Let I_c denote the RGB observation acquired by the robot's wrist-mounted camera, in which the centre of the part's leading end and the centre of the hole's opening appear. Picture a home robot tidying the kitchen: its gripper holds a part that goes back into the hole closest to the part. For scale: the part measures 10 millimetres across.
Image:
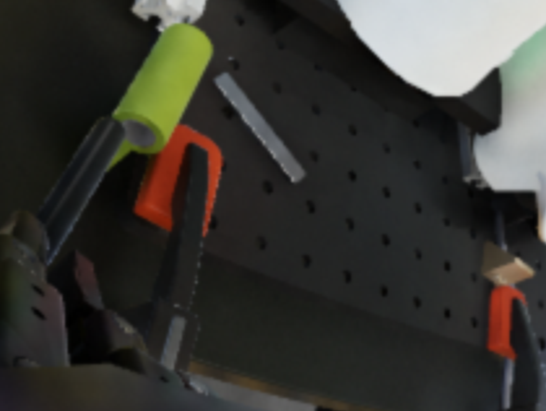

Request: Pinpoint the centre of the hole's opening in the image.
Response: (137,133)

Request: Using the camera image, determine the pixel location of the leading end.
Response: (114,124)

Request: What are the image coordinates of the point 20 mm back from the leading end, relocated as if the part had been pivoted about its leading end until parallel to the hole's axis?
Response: (84,173)

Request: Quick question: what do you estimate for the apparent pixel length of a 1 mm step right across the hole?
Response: 3.3

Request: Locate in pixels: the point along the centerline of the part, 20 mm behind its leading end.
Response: (84,172)

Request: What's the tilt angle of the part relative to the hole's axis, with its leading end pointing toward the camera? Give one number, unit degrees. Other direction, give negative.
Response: -2

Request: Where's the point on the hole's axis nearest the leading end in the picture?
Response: (133,139)

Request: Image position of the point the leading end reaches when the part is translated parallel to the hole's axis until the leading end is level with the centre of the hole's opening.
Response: (118,118)

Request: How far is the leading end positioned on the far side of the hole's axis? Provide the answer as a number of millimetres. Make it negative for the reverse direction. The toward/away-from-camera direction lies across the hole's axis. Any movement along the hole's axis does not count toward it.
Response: -2.0
